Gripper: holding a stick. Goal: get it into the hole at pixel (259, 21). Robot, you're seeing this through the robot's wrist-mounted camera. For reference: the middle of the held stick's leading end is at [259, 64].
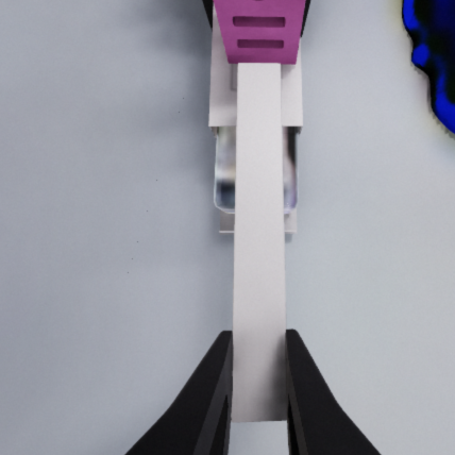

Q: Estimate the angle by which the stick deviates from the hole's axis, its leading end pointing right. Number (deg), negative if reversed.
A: -1
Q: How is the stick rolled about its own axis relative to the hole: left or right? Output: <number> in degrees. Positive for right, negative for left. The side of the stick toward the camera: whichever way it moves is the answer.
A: 1
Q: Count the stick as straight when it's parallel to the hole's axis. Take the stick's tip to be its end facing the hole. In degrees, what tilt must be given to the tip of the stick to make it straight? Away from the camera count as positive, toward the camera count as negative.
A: -4°
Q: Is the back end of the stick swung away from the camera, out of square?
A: No
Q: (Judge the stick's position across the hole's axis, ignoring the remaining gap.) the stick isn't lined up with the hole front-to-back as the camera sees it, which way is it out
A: back, away from the camera
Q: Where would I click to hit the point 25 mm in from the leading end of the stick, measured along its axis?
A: [259, 127]
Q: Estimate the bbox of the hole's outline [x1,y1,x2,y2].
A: [231, 16, 286, 27]
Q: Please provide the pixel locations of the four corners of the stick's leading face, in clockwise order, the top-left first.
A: [237, 62], [280, 62], [280, 67], [238, 66]
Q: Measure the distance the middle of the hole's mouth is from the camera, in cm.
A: 13.6 cm
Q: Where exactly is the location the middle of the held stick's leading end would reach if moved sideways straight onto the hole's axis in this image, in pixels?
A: [258, 57]
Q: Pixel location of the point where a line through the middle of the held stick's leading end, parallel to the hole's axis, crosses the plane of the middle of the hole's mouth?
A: [259, 30]
